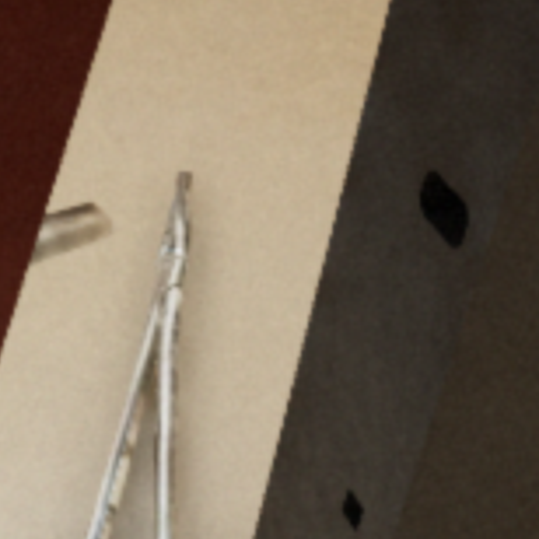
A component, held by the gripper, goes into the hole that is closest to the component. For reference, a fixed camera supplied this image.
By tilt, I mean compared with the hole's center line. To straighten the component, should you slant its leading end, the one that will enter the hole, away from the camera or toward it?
toward

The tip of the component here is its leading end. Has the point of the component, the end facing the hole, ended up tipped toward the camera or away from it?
Away from it

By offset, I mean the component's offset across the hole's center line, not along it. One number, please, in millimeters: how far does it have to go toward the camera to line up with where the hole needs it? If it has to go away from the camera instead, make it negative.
-1.4 mm

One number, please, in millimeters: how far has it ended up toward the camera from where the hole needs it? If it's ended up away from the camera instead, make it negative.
+1.4 mm

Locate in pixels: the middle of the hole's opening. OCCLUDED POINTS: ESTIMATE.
(443, 209)

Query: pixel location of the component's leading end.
(104, 217)

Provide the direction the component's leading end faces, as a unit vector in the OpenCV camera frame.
[0.70, -0.30, 0.64]

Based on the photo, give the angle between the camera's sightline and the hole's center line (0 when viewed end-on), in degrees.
57°

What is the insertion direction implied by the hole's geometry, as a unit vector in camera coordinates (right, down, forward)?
[0.83, -0.10, 0.55]

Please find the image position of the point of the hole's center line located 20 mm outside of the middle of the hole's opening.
(215, 231)

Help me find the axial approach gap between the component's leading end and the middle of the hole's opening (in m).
0.0288 m

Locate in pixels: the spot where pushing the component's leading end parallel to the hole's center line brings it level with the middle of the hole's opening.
(451, 187)
